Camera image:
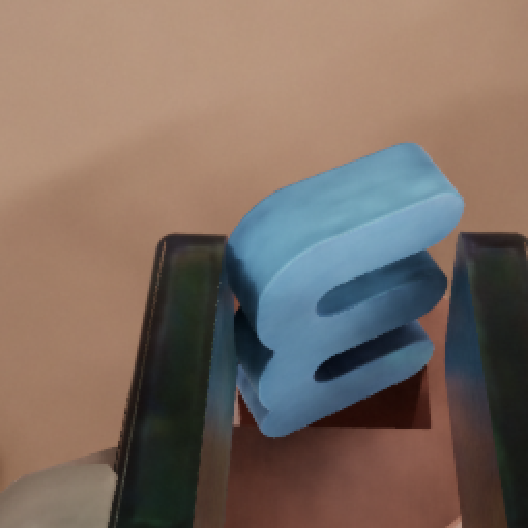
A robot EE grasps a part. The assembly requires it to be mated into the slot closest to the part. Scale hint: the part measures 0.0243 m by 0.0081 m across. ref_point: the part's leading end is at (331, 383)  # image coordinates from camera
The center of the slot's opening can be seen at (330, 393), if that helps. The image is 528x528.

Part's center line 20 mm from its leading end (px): (339, 293)
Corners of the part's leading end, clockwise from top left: (241, 391), (388, 328), (420, 375), (269, 443)
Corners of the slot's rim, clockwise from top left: (234, 359), (426, 363), (431, 429), (230, 425)
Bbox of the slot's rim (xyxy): [230, 359, 431, 429]
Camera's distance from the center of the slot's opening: 12.6 cm
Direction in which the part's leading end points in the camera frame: [-0.01, 0.61, 0.79]
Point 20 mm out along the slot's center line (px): (337, 309)
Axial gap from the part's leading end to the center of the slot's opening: 3.8 mm
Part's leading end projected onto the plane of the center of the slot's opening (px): (330, 397)
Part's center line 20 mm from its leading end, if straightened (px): (338, 294)
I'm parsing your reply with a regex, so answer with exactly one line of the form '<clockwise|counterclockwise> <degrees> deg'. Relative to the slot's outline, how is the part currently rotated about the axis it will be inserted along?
counterclockwise 28 deg
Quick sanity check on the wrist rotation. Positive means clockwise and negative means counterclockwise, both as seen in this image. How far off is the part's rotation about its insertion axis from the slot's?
-28°
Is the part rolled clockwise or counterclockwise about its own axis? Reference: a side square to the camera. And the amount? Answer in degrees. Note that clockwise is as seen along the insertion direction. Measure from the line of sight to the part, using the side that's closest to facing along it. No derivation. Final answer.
Counterclockwise, 32 degrees
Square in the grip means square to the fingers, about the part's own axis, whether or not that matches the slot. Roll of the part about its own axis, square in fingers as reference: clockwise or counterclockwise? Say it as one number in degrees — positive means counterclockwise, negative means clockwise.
+27
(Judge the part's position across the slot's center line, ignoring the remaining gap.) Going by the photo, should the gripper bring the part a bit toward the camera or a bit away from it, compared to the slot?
A bit away from the camera, 0.6 mm.
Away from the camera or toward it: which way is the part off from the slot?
toward
